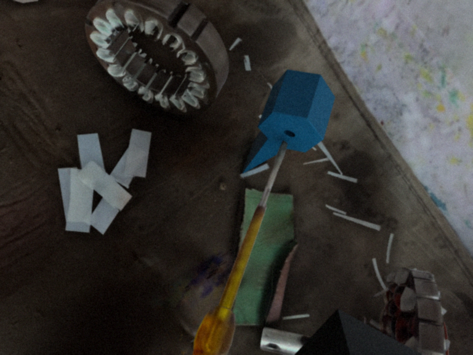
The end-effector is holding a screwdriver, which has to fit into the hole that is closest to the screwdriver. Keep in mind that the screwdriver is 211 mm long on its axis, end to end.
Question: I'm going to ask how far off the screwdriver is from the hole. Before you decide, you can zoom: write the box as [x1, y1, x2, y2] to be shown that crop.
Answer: [240, 100, 340, 200]
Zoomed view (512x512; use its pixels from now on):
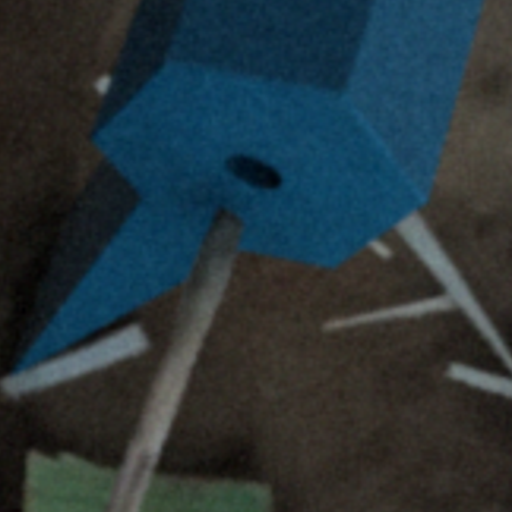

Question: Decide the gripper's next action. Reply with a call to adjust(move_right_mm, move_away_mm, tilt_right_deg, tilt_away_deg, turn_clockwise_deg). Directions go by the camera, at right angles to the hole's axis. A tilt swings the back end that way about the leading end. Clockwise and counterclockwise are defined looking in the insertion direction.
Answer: adjust(0.9, -6.0, 2, 5, 0)
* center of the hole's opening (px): [253, 171]
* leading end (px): [231, 213]
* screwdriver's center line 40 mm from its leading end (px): [135, 475]
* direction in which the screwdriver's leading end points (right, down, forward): [0.34, -0.79, 0.51]
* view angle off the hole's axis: 56 deg
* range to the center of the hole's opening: 25.2 cm
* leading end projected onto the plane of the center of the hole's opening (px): [237, 195]
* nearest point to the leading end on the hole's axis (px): [247, 190]
